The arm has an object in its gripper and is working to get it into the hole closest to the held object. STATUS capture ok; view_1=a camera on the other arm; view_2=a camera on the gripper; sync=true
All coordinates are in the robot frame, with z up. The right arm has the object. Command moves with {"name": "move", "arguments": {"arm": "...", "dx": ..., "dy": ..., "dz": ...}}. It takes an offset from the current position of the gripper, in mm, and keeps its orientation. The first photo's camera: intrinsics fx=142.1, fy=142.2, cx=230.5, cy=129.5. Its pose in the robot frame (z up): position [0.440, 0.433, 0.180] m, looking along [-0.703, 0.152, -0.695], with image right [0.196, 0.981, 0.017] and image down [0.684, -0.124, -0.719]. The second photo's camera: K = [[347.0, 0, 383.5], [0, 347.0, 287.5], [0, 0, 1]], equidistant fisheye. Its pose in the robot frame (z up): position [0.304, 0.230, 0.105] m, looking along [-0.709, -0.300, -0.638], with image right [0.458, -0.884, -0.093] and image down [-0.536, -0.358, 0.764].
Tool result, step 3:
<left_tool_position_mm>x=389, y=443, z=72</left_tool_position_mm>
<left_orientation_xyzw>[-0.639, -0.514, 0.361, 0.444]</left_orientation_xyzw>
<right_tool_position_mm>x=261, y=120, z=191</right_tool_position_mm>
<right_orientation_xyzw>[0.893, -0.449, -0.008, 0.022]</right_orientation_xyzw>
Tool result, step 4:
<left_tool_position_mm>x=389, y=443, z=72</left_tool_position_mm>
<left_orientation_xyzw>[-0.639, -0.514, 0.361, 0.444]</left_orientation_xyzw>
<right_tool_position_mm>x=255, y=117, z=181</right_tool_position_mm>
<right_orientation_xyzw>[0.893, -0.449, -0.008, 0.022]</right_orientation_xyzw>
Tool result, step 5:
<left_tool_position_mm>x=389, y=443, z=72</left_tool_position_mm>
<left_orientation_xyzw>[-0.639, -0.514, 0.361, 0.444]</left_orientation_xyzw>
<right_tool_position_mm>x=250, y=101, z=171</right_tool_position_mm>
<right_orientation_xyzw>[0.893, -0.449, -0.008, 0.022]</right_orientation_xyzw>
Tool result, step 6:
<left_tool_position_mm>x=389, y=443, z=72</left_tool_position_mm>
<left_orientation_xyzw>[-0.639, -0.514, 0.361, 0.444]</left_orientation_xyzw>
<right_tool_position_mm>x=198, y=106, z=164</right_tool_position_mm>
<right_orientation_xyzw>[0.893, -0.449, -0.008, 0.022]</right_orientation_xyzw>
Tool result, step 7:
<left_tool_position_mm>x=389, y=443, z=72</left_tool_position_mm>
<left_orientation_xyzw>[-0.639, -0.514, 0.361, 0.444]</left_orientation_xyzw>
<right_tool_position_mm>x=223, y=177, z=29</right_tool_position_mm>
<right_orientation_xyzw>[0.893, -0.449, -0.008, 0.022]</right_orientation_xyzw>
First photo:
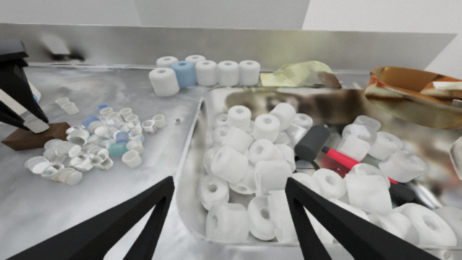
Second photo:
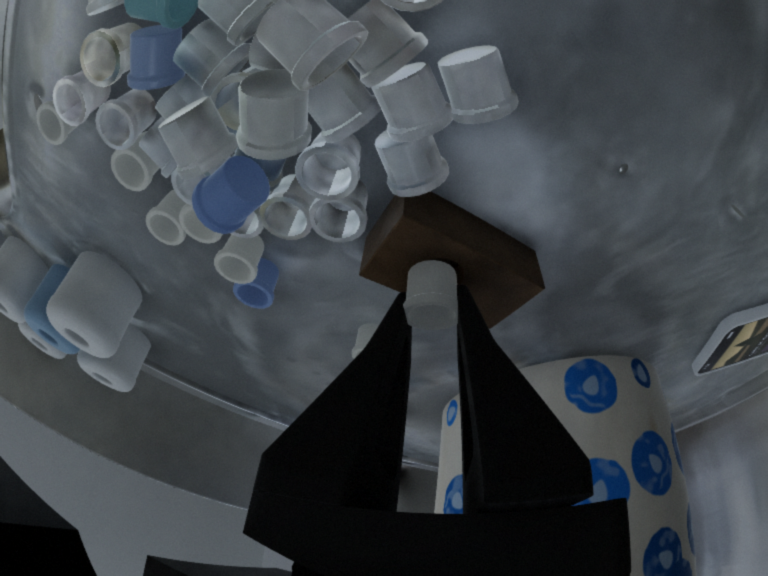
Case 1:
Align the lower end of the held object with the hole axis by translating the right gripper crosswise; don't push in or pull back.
{"name": "move", "arguments": {"arm": "right", "dx": -2, "dy": -4, "dz": 0}}
